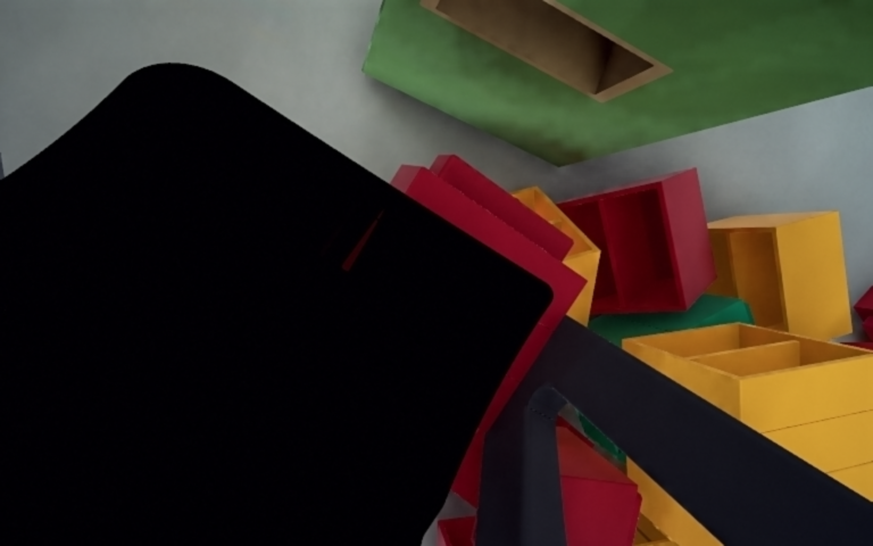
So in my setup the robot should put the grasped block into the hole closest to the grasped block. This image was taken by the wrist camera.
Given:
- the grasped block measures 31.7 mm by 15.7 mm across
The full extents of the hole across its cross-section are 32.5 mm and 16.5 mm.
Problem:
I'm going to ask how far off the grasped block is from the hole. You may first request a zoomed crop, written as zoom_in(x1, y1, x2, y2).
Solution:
zoom_in(370, 0, 840, 470)
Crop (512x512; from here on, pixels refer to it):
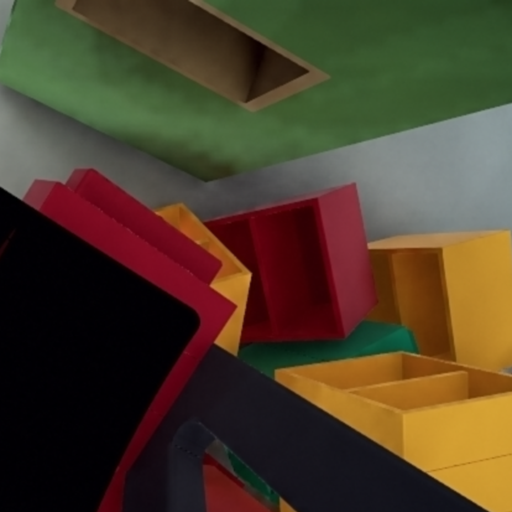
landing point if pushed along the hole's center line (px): (213, 50)

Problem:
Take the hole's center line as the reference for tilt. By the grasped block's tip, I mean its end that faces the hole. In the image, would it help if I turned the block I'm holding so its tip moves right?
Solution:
No

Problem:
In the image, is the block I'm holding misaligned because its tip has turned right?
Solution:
Yes

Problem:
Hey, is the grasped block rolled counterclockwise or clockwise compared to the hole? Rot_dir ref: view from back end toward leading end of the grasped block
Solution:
clockwise

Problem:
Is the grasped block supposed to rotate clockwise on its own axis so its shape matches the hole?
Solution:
no
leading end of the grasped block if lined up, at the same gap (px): (122, 203)

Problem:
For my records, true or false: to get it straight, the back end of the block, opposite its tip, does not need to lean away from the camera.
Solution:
True

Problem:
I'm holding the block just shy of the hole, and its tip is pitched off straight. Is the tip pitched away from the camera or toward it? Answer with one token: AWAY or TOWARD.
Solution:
TOWARD

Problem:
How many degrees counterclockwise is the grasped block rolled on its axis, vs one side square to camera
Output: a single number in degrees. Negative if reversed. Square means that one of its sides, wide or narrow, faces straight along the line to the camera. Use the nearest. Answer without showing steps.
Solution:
-21.6
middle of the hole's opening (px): (185, 39)
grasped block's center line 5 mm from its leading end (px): (132, 243)
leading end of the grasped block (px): (150, 214)
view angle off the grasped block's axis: 81.8°

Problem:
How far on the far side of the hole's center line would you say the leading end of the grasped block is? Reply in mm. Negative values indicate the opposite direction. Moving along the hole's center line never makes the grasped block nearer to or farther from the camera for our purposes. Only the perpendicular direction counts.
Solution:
0.4
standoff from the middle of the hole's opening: 25.8 mm
